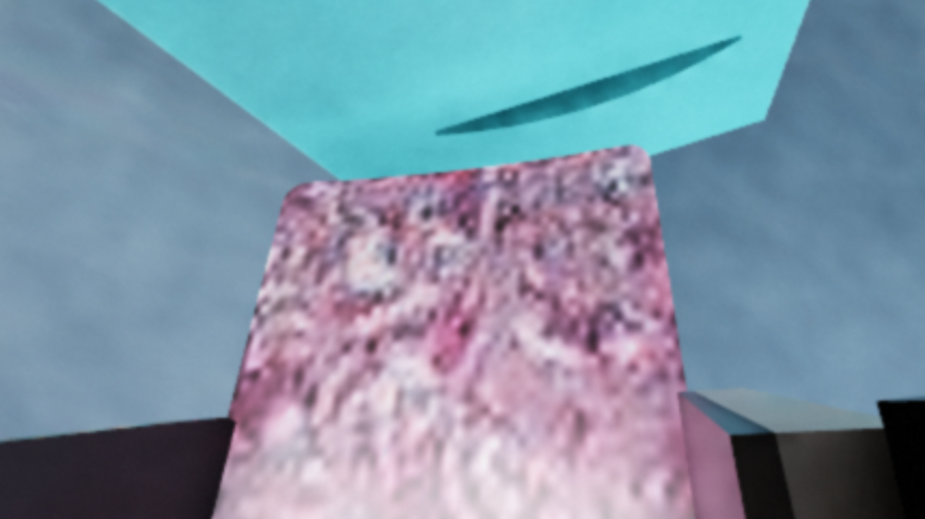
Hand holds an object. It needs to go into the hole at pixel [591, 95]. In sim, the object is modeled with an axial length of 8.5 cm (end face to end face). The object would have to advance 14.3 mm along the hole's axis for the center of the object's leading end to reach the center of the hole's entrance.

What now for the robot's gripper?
Swing the object's back end 12° right and 6° toward the camera, pivoting on its leading end. Move the object 23.8 mm right and 8.8 mm away from the camera. Then slide it straight in.
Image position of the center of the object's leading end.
(463, 166)
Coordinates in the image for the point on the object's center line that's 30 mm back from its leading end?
(448, 397)
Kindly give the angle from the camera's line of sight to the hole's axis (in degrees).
51°
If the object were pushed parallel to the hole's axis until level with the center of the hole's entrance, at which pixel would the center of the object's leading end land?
(453, 96)
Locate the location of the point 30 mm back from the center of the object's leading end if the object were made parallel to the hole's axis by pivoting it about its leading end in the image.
(493, 387)
